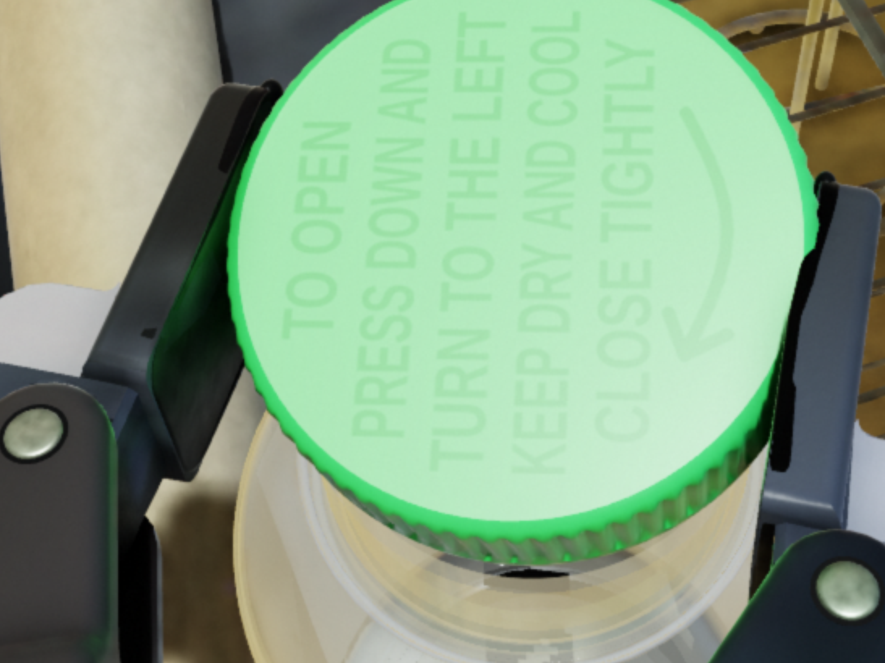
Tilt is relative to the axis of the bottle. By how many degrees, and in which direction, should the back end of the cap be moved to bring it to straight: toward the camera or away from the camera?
16°, away from the camera
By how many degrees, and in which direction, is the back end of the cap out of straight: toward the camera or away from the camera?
16°, toward the camera
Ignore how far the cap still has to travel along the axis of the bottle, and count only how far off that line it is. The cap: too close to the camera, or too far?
Too far
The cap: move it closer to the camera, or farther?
Closer
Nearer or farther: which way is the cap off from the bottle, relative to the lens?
Farther
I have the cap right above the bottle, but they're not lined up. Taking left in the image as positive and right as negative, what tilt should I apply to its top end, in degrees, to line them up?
-5°
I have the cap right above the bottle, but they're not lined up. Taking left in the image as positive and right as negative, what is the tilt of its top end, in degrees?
5°
